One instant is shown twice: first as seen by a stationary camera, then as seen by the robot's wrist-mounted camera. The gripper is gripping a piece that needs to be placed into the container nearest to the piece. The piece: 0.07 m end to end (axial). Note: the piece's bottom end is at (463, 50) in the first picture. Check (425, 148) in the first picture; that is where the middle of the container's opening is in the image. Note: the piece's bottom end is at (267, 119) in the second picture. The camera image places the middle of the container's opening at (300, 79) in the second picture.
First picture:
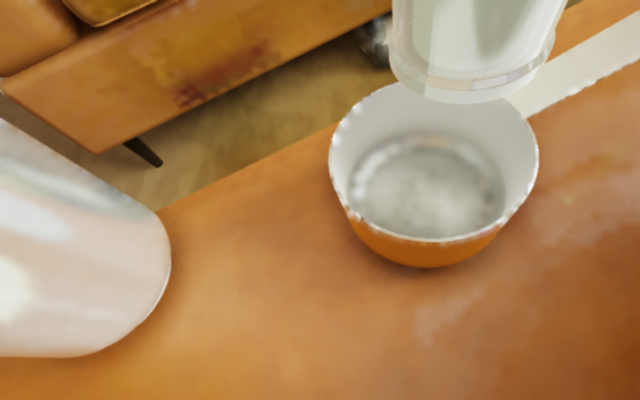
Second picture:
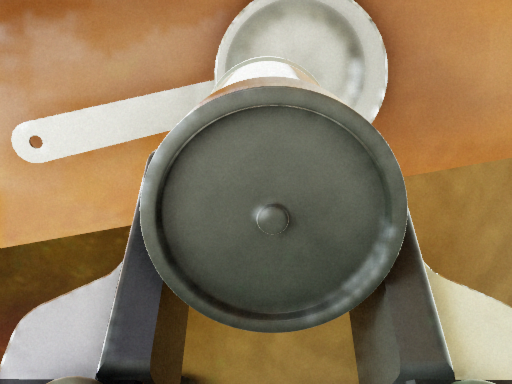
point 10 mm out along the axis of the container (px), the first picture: (427, 124)
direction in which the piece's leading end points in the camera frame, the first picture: [0.22, 0.46, 0.86]
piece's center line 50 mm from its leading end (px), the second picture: (270, 173)
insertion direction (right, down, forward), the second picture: [0.01, -0.34, 0.94]
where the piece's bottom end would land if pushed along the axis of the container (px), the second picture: (266, 108)
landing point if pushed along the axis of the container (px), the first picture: (451, 113)

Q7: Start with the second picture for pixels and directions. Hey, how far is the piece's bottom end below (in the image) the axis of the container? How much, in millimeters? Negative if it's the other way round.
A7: 8.8

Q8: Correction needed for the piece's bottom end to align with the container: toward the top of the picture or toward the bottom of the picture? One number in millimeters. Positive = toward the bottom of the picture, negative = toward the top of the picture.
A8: -8.8

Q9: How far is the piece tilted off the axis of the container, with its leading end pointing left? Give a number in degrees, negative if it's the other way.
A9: -1

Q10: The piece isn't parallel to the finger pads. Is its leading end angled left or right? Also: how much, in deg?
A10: right, 1 degree

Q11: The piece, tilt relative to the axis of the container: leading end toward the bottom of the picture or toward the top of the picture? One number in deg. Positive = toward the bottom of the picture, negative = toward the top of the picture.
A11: 0

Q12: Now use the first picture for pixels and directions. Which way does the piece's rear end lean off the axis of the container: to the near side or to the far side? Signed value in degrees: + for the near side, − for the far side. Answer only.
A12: 0

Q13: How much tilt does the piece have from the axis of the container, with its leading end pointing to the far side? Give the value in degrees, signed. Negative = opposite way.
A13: 0

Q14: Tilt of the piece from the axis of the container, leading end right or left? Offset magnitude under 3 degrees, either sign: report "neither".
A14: neither

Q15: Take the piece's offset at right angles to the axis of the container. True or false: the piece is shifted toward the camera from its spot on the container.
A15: False
